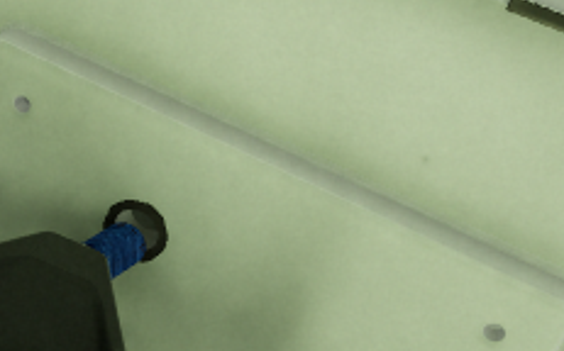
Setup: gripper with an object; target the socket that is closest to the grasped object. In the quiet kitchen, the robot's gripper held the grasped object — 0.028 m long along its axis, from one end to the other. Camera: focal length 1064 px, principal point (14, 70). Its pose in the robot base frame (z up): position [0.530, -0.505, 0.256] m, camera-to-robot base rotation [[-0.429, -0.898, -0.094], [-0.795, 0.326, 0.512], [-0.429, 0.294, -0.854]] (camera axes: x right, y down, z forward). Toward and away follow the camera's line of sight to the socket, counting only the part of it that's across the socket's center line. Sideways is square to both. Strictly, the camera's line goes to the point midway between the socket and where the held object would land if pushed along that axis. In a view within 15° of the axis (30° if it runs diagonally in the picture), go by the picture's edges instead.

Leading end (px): (126, 242)
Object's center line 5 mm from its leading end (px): (113, 251)
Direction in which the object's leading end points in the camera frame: [0.57, -0.18, 0.80]
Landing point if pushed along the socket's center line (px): (128, 240)
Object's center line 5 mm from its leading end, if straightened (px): (116, 254)
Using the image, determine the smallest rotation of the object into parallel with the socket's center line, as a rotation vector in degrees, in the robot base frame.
[6, -9, 0]
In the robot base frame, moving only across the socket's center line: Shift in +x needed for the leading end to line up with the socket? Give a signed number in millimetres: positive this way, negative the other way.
1.4
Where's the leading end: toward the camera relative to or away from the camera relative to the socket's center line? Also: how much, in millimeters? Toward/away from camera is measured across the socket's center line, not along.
Away, 2.6 mm
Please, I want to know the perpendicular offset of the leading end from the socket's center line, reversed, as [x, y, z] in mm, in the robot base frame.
[1.4, -2.3, 0.0]
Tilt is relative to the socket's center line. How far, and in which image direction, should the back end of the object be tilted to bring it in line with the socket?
10° to the right
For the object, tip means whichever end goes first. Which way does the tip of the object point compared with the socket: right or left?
Right
